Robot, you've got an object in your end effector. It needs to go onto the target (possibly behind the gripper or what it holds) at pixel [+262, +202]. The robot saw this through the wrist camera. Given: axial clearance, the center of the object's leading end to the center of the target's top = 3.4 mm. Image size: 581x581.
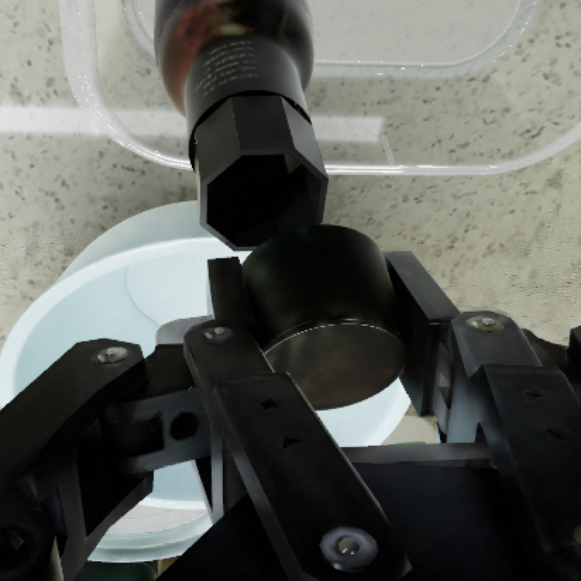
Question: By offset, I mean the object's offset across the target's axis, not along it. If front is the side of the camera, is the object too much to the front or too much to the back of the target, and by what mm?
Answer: Too much to the back, 21.0 mm.

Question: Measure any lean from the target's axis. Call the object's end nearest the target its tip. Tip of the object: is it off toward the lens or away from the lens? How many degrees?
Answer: Toward the lens, 6°

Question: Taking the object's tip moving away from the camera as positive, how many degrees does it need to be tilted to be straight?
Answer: 6°

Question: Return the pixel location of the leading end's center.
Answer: (308, 277)

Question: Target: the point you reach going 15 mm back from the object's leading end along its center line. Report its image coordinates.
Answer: (319, 329)

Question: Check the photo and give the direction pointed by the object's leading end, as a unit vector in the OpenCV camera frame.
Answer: [-0.05, -0.75, 0.66]

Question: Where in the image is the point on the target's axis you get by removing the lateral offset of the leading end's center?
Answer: (264, 212)

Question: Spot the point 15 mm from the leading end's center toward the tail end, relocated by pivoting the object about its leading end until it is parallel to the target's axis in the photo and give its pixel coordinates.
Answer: (320, 324)

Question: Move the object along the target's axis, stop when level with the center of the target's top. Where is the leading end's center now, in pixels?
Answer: (306, 267)
